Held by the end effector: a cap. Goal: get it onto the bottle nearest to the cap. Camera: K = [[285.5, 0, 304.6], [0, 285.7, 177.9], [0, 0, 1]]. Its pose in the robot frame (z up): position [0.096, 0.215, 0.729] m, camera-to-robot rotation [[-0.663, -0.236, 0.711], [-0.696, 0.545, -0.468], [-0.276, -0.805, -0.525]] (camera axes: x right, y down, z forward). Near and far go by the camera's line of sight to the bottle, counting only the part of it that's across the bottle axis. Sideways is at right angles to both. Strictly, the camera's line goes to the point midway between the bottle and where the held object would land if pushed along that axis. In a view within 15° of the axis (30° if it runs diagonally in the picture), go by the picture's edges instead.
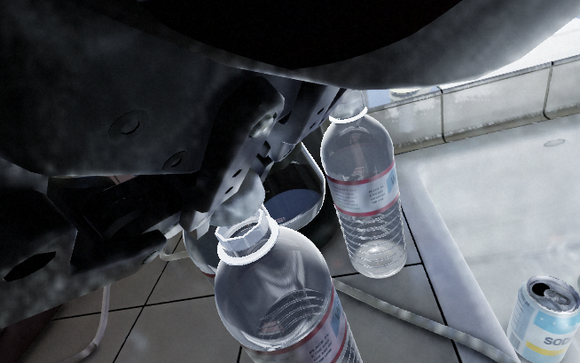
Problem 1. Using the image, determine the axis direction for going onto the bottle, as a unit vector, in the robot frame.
[0.00, 0.00, -1.00]

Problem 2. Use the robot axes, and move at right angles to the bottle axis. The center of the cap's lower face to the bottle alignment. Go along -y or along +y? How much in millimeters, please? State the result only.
+y, 2.1 mm

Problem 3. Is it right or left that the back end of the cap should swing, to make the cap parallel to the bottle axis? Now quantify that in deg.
Left, 2°

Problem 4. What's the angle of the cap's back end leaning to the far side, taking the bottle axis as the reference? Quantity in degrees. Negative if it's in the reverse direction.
-8

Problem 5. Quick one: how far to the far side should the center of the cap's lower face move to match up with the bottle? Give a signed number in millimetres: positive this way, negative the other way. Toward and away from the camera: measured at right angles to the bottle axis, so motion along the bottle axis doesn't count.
-0.5

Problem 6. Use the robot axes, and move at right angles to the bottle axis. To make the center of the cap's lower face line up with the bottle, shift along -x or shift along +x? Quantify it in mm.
+x, 0.1 mm

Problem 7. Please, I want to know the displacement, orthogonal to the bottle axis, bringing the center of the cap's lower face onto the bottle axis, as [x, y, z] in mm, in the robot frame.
[0.1, 2.1, 0.0]

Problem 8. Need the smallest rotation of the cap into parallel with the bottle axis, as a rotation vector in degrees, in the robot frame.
[0, 9, 0]

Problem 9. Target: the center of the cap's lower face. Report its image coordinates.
(233, 202)

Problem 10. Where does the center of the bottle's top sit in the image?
(239, 221)

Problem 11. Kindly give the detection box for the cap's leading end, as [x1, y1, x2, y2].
[201, 180, 265, 227]

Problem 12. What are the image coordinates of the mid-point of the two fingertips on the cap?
(216, 197)

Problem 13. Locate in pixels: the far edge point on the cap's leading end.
(224, 185)

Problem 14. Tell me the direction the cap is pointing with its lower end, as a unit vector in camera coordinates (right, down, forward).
[0.18, 0.76, 0.63]

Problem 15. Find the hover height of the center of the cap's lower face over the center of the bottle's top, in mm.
10.8 mm

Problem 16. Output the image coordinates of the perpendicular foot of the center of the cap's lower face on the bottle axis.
(229, 204)

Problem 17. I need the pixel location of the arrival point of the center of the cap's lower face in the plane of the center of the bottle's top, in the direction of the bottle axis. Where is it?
(242, 219)
